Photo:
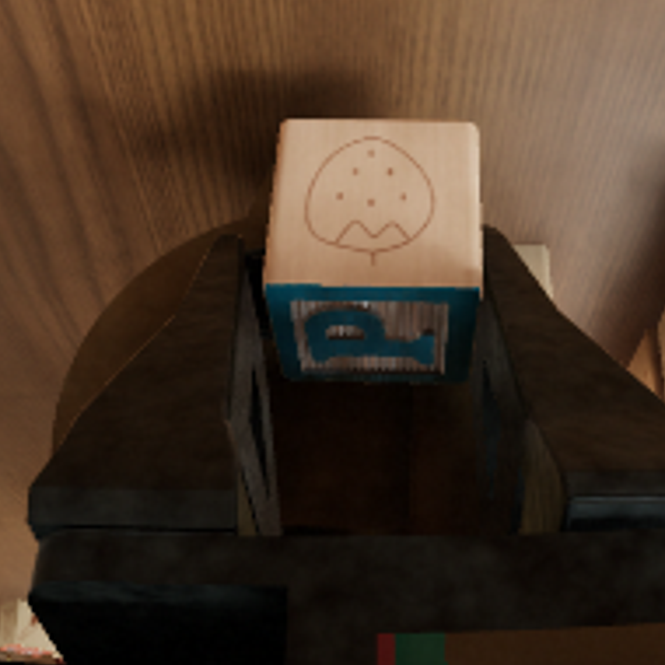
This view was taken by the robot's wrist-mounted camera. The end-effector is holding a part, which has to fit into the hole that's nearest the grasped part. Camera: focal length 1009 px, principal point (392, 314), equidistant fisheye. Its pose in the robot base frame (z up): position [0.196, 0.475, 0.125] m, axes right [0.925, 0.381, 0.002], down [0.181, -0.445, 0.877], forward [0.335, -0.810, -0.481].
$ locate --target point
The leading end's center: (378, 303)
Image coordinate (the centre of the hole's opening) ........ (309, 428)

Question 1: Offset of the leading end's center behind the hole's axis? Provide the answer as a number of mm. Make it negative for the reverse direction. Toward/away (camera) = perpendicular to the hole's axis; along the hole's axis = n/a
18.0
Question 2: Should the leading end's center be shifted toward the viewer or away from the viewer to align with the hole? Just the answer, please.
Toward
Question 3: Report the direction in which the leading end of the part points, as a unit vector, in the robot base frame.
[0.39, -0.92, 0.02]
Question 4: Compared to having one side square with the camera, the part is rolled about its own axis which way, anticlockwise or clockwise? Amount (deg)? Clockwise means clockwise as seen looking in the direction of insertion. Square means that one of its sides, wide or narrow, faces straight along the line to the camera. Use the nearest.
3.4° clockwise
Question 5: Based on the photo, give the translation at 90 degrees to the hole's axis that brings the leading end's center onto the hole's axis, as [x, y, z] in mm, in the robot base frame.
[-10.6, -4.5, 19.5]
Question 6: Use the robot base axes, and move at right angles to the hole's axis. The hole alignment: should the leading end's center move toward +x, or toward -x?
-x
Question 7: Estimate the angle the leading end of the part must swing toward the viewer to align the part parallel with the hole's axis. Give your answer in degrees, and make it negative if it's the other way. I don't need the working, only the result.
-1.1
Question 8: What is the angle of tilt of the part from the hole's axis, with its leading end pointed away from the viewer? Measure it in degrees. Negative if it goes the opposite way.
-1.1
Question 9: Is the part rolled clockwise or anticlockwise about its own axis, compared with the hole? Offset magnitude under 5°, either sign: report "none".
none
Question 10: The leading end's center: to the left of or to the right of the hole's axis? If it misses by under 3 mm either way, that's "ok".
Right
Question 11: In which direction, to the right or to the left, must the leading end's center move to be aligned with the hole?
Left
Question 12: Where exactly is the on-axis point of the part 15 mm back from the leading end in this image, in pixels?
(377, 253)
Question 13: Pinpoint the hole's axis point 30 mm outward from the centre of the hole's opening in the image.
(292, 346)
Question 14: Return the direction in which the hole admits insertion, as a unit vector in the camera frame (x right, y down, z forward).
[0.01, 0.48, 0.88]
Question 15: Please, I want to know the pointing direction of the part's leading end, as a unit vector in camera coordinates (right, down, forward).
[0.01, 0.50, 0.87]
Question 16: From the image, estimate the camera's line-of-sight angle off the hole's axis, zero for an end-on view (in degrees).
22.8
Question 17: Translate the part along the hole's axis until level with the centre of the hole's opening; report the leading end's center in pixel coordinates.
(379, 324)
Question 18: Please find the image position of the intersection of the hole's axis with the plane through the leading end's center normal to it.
(305, 410)
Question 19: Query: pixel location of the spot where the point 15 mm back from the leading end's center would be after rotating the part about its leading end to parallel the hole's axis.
(377, 255)
